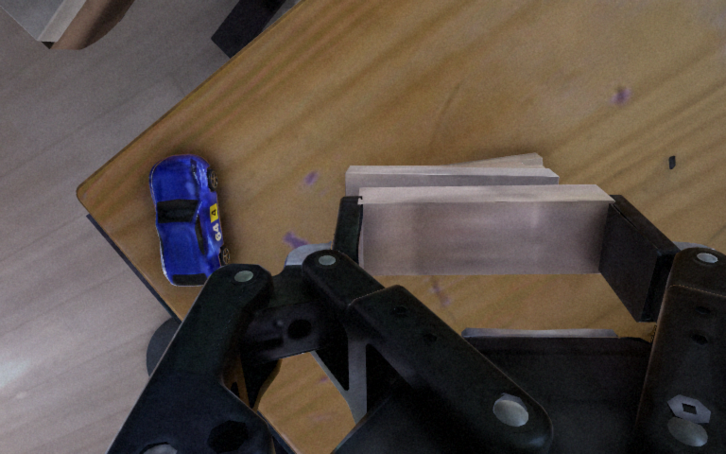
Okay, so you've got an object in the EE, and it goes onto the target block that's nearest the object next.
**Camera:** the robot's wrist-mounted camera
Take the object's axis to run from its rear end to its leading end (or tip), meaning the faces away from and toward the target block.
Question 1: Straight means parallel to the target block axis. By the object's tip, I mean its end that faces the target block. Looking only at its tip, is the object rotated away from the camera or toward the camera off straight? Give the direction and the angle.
Toward the camera, 7°
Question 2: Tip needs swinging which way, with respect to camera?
Away from the camera.
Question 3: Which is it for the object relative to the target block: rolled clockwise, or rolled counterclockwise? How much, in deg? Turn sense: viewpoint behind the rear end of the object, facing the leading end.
counterclockwise, 1°
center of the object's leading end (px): [474, 221]
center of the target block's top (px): [448, 207]
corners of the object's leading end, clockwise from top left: [358, 187], [596, 183], [584, 253], [360, 255]
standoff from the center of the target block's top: 1.69 cm
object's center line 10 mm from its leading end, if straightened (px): [477, 230]
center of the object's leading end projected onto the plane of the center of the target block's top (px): [469, 207]
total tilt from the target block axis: 8°
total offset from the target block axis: 0.75 cm
